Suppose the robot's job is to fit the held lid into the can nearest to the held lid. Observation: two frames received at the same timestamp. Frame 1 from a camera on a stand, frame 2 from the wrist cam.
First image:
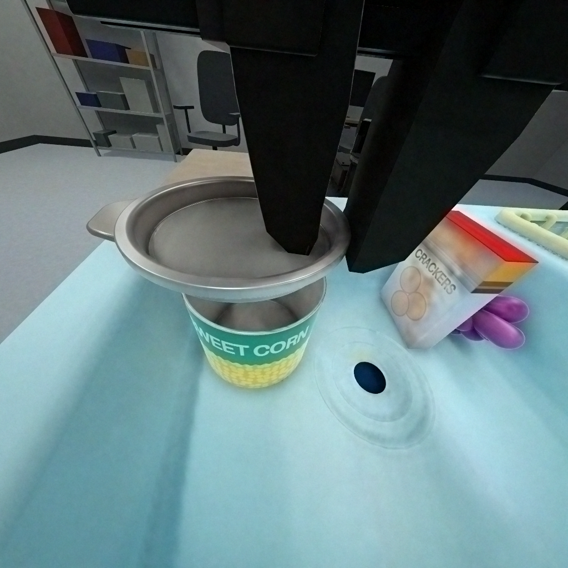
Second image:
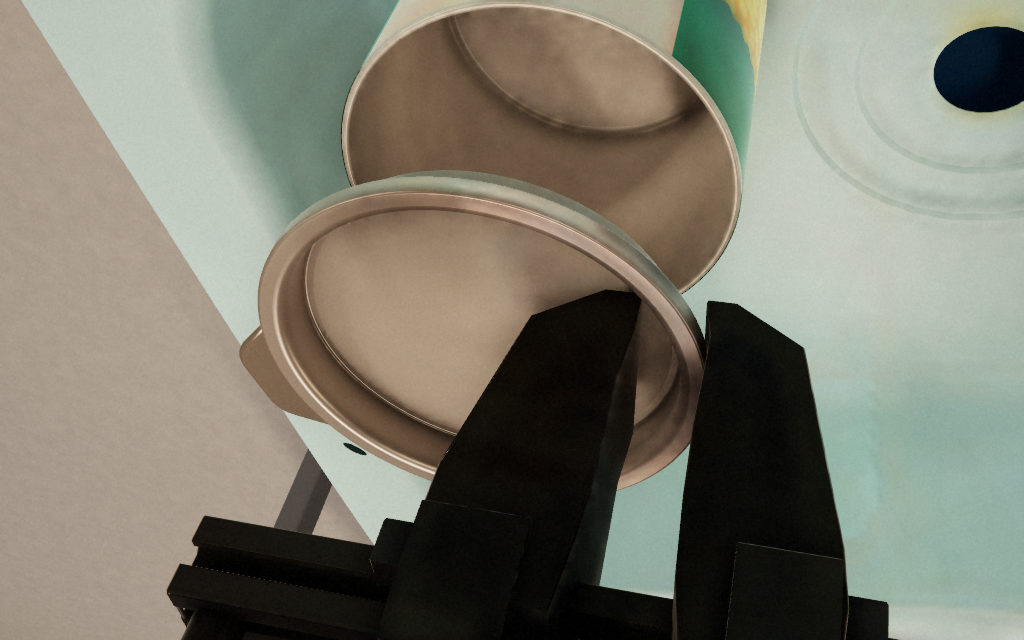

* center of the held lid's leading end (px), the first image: (245, 237)
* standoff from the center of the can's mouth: 0.0212 m
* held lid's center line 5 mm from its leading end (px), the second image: (482, 347)
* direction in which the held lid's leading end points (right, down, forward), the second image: [0.23, -0.72, 0.66]
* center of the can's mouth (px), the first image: (257, 272)
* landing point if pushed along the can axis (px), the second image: (524, 222)

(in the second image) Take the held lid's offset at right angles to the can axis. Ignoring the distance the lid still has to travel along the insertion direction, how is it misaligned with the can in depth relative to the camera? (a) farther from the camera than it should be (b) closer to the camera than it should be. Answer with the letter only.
a

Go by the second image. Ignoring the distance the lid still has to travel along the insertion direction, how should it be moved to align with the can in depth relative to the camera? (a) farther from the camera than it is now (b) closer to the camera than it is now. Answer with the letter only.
b

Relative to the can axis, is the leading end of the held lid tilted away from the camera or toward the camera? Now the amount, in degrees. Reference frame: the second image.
1° toward
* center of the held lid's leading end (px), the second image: (491, 320)
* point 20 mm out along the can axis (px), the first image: (257, 229)
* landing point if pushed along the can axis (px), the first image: (247, 284)
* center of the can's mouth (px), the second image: (535, 183)
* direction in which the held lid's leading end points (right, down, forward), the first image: [-0.09, 0.70, 0.71]
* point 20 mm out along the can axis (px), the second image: (504, 276)

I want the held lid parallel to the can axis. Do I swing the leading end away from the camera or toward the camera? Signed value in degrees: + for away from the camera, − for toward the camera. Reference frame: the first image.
0

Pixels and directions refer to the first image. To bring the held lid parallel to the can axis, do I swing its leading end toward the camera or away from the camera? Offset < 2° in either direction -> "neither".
neither
